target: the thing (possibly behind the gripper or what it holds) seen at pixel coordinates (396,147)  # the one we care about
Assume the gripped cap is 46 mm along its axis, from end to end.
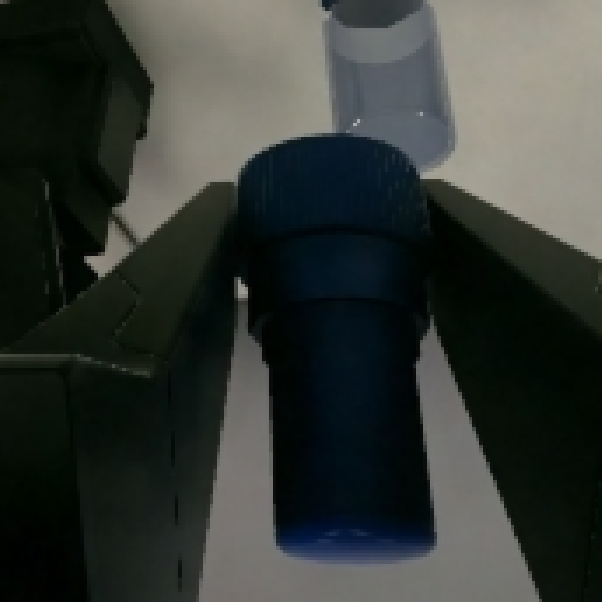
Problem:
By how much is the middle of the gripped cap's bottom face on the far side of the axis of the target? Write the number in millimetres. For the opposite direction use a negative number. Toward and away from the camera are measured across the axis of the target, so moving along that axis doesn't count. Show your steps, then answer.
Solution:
Leading end at (327, 185), target at (396, 147)
Gap along the axis ≈ 11.6 mm
Pushed straight on, it lands at (323, 123)
Its miss has a component of 29.0 px towards the camera
Scale that way ≈ 3.54 px/mm
Offset = 29.0 / 3.54 = 8.2 mm
=> -8.2
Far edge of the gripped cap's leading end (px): (335, 229)
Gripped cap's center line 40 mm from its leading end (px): (351, 496)
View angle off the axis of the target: 56 degrees
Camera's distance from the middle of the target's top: 12.4 cm
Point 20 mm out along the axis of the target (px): (412, 258)
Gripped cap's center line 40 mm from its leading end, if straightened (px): (345, 495)
